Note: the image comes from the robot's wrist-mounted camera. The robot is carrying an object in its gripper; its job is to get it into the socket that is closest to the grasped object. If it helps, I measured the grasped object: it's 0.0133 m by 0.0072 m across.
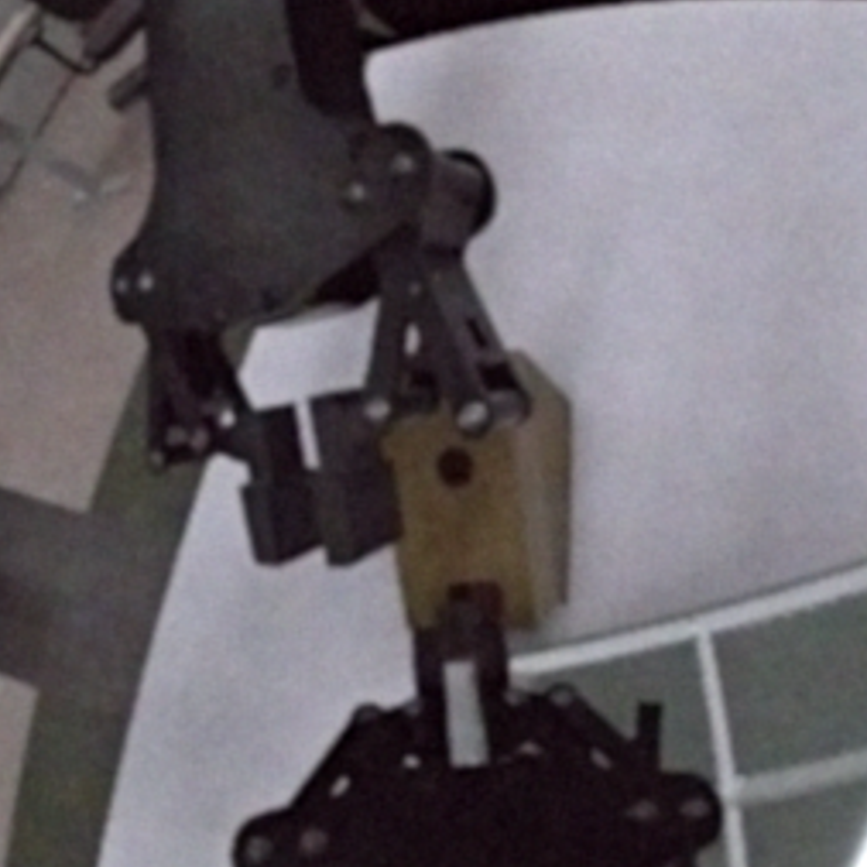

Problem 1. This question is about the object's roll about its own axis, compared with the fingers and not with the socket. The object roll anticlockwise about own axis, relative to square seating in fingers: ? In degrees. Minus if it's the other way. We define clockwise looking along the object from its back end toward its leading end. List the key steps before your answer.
Across its leading end, its midline runs from [430, 616] to [477, 610]
Square in the fingers, that would run from [430, 615] to [477, 611]
So it's rolled about 2° anticlockwise
Answer: 2
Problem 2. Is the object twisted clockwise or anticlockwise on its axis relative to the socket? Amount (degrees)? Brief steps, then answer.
Across its leading end, its midline runs from [430, 616] to [477, 610]
Matched to the socket, that would run from [431, 618] to [477, 609]
So it's rolled about 4° clockwise
Answer: 4° clockwise
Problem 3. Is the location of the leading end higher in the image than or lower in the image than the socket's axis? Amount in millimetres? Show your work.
Leading end at [454, 613], socket at [475, 601]
Gap along the axis ≈ 9.7 mm
Pushed straight in, it lands at [466, 602]
Its miss has a component of 2.6 px toward the bottom of the picture
Scale that way ≈ 3.15 px/mm
Offset = 2.6 / 3.15 = 0.8 mm
Answer: 0.8 mm lower
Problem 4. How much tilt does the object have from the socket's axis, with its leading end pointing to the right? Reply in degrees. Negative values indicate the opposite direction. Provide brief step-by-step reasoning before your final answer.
Leading end at [454, 613]
20 mm back along its center line: [458, 648]
If it were straight, that would be at [423, 640]
The difference has a component of 32.0 px to the right
At about 3.62 px/mm, that's 32.0 / 3.62 = 8.8 mm
Its back end leans asin(8.8 / 20) = 26° that way, so its leading end points to the left
Answer: -26
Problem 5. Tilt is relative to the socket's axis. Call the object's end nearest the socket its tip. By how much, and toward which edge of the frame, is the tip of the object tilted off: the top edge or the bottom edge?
4° toward the top edge
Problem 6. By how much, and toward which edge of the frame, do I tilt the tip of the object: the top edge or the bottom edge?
4° toward the bottom edge
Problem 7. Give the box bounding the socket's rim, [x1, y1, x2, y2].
[445, 581, 506, 619]
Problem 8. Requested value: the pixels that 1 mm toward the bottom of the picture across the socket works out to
3.2
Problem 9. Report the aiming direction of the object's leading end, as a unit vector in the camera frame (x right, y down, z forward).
[0.01, -0.29, 0.96]
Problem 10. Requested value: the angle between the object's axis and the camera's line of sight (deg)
27
